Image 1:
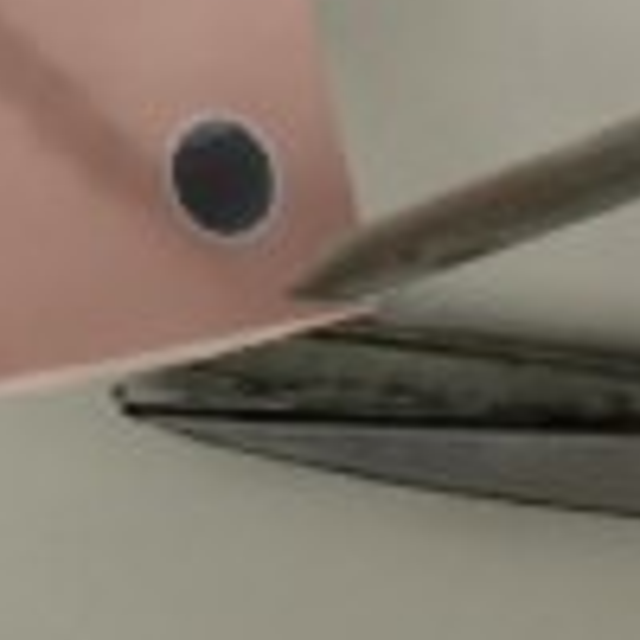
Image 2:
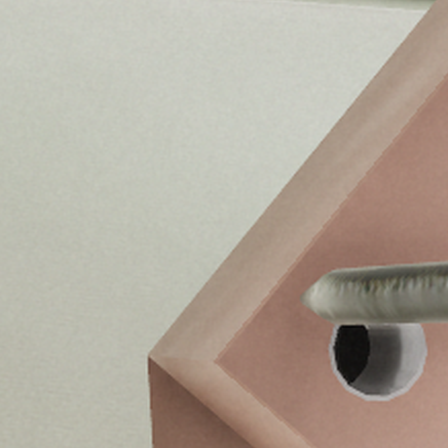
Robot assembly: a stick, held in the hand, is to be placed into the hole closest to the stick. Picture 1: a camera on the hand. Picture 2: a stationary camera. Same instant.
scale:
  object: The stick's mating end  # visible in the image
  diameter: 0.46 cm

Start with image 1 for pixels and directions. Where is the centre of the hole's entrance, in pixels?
(223, 176)

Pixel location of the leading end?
(289, 291)

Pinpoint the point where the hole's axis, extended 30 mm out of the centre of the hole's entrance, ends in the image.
(475, 81)

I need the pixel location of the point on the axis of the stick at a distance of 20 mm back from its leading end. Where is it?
(442, 232)

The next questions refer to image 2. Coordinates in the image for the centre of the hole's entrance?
(378, 350)

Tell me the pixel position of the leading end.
(305, 298)

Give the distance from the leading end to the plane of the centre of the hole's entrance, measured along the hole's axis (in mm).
2.5

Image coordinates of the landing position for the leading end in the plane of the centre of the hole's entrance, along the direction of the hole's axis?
(296, 298)

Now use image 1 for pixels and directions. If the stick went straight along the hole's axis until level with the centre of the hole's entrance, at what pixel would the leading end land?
(269, 297)

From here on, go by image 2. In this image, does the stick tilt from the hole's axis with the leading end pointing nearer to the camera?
Yes

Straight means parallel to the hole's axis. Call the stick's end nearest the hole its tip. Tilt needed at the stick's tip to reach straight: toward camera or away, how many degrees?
Away, 3°

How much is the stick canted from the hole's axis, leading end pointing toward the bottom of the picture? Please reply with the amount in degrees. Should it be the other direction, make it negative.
1

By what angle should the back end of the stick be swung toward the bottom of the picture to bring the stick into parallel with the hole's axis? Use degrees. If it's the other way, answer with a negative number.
1

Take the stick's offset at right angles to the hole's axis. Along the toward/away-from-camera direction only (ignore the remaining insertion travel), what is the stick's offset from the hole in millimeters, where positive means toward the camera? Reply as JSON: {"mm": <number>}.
{"mm": 7.6}
